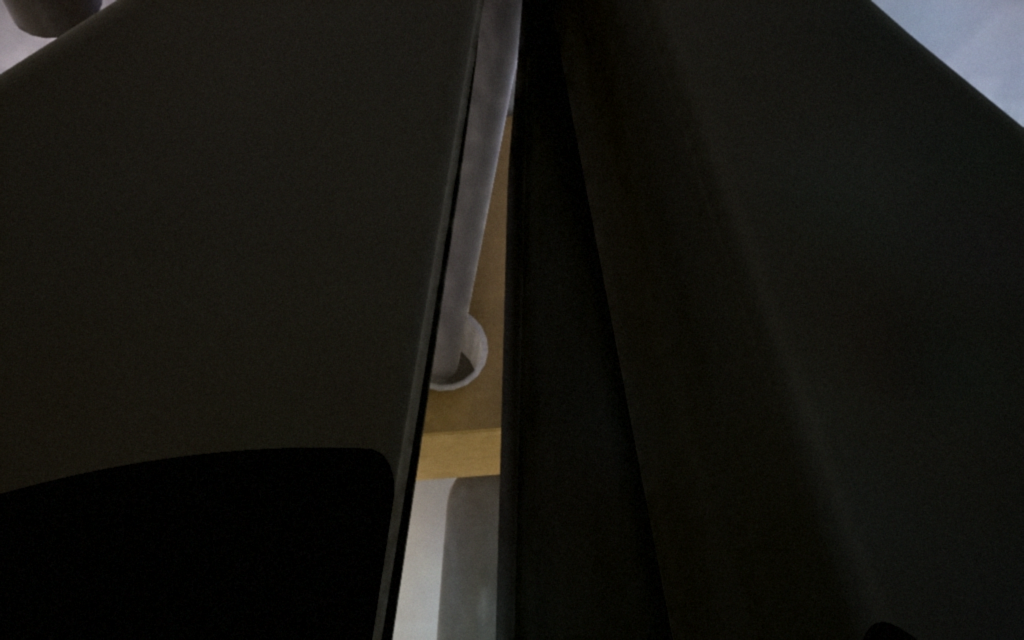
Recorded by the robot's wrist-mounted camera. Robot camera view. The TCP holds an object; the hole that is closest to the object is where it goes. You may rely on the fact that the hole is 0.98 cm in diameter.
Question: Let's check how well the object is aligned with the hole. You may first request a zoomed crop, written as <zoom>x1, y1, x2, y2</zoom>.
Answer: <zoom>320, 230, 560, 470</zoom>
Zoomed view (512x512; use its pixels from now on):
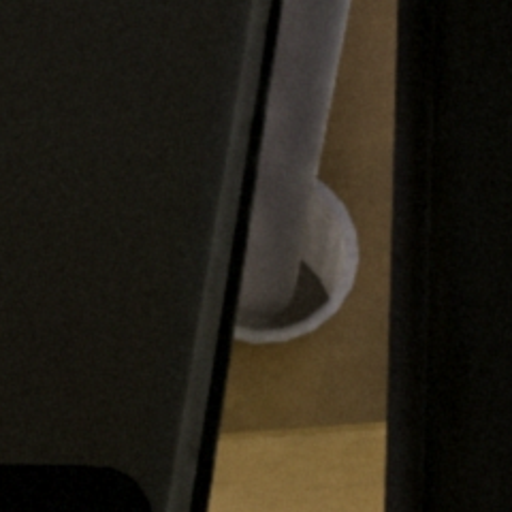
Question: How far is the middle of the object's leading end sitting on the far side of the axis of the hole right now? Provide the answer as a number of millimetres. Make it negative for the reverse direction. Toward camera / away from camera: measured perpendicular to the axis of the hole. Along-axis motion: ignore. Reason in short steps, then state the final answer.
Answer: Leading end at (257, 282), hole at (261, 250)
Gap along the axis ≈ 0.9 mm
Pushed straight in, it lands at (256, 288)
Its miss has a component of 37.6 px to the near side
Scale that way ≈ 16.09 px/mm
Offset = 37.6 / 16.09 = 2.3 mm
Answer: -2.3
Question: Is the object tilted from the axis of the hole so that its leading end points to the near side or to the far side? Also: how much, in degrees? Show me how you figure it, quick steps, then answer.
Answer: If it were straight, the object would be seen about 20° from end-on
It's seen about 22° from end-on
Its tail end leans 22 - 20 = 2° to the far side, so its leading end points to the near side
Answer: near side, 2°
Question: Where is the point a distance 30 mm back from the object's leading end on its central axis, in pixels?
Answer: (293, 45)
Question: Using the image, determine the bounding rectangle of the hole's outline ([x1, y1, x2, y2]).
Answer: [176, 173, 345, 330]
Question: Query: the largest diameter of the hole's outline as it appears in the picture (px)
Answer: 169 px
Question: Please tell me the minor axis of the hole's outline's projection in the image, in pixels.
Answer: 156 px
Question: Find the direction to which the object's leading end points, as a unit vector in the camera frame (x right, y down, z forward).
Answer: [-0.11, 0.40, 0.91]
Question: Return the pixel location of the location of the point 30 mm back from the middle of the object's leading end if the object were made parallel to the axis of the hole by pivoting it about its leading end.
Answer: (281, 57)
